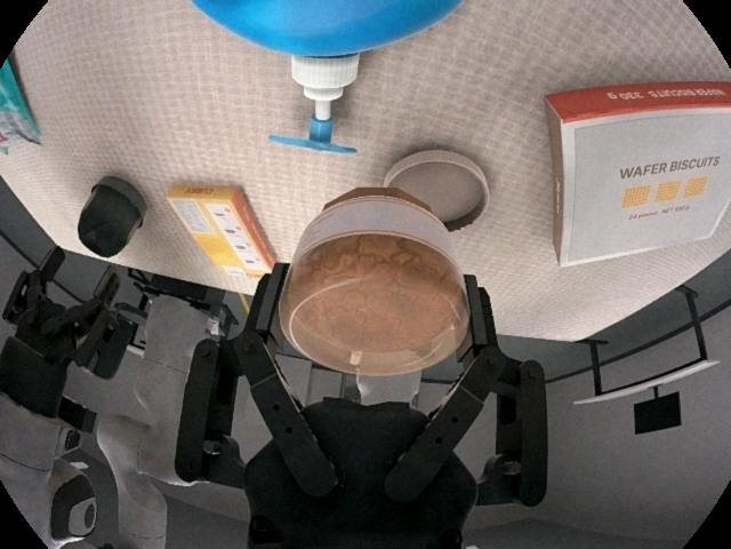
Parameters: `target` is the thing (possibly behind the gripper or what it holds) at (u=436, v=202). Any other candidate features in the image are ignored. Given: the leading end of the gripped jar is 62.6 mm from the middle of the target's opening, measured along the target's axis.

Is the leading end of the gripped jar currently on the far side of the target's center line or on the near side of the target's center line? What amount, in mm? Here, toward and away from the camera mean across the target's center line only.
Near side, 28.2 mm

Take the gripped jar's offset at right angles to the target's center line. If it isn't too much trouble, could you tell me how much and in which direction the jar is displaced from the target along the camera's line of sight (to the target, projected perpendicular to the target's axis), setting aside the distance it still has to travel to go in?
28.2 mm toward the camera

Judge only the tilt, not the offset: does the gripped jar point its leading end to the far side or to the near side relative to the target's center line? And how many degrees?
Far side, 15°

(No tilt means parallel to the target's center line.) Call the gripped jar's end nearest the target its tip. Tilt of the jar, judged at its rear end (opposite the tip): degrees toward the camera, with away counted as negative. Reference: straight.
15°

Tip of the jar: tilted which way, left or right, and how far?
4° to the left

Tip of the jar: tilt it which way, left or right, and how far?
4° to the right

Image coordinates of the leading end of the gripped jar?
(377, 245)

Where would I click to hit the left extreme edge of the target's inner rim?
(386, 201)

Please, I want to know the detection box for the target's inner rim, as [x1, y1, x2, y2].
[386, 162, 485, 233]

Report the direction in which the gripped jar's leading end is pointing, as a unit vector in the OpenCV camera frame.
[0.06, -0.70, 0.71]

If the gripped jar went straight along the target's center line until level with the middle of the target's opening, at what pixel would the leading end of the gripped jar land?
(384, 173)
